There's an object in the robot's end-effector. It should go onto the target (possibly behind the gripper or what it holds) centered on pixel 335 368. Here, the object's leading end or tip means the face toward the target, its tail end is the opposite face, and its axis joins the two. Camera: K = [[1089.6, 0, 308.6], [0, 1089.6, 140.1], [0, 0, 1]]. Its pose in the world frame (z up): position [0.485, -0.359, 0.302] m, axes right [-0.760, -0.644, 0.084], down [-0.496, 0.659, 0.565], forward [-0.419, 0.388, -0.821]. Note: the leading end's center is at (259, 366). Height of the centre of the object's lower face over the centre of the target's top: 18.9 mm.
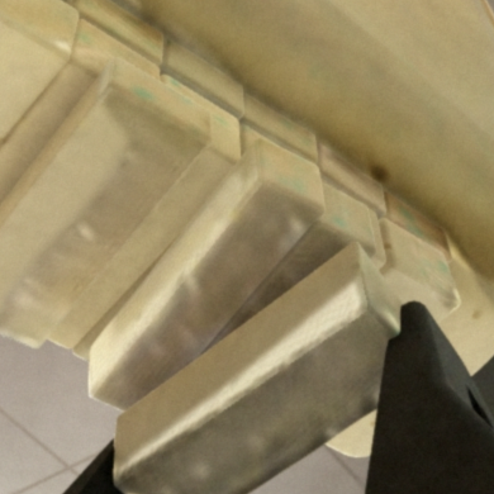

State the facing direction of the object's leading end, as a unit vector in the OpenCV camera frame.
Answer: [-0.07, -0.58, 0.81]
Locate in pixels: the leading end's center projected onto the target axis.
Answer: (347, 455)
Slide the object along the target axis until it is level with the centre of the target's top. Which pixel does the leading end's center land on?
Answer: (254, 280)
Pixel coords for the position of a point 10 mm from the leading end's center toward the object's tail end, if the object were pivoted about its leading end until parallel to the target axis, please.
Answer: (263, 418)
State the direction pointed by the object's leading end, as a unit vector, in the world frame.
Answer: [0.01, -0.03, -1.00]
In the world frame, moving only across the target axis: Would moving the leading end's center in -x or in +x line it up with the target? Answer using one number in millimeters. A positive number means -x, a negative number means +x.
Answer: 24.1
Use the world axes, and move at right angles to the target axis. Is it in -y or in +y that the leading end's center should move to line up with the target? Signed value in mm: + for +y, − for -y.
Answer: 7.5
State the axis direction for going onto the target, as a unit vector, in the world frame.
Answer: [0.00, 0.00, -1.00]
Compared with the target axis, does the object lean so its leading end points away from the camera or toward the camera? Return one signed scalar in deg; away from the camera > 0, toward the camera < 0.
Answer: -1.3
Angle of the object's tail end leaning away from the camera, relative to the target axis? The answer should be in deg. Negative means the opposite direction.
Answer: 1.3
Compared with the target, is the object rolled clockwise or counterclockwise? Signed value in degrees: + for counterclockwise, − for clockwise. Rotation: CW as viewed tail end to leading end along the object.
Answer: -6.6
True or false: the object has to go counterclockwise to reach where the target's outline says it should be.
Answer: True.
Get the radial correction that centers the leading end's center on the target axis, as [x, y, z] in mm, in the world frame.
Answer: [-24.1, 7.5, 0.0]
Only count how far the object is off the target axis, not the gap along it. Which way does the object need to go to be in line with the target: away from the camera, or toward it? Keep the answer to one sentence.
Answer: It needs to go away from the camera.
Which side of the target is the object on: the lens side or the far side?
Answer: the lens side
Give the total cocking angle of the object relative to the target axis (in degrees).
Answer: 1.5°
